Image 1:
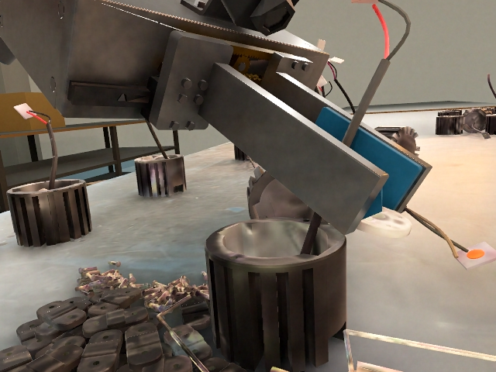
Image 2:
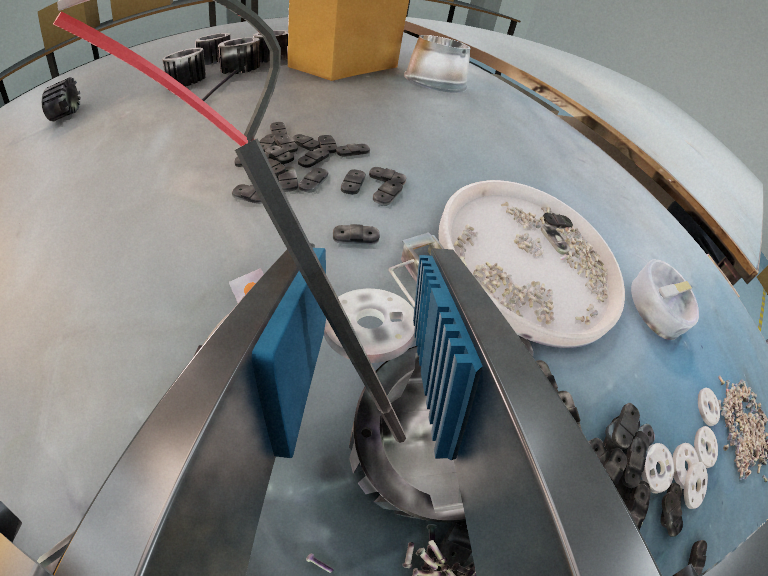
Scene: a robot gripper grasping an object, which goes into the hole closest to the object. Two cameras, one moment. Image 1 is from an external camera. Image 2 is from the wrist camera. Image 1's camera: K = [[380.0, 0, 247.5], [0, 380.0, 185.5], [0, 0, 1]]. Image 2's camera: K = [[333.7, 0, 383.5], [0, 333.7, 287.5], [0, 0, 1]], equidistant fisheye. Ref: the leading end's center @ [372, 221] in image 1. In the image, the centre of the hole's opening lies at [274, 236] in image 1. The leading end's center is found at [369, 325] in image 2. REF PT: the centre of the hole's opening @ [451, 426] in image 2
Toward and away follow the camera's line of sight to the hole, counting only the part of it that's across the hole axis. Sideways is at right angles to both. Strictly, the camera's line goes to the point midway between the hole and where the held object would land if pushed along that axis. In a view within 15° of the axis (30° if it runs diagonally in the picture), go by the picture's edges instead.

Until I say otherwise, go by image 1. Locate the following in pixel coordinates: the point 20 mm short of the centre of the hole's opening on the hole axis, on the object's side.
[271, 183]

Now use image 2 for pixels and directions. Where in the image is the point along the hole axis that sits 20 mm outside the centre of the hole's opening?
[481, 404]

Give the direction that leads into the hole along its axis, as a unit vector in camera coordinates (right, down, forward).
[-0.13, 0.59, 0.79]

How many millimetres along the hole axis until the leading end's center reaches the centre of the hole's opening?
4.6 mm

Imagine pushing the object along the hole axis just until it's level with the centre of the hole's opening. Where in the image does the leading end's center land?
[368, 333]

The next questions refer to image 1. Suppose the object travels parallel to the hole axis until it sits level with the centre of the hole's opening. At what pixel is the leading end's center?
[372, 233]

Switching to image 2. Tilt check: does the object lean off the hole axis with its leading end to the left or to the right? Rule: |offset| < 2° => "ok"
Right

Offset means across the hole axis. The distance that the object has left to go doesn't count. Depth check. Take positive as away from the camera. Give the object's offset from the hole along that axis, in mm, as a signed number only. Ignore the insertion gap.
+12.8

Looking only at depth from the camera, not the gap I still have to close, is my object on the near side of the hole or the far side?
It's on the far side.

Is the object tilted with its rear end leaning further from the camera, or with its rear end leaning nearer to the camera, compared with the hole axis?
Further

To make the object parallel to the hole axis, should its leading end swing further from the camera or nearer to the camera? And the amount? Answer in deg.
Further, 10°

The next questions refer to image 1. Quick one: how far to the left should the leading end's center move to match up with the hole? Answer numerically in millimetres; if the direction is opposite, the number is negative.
34.5

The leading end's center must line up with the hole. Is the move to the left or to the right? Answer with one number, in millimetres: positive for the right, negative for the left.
-34.5
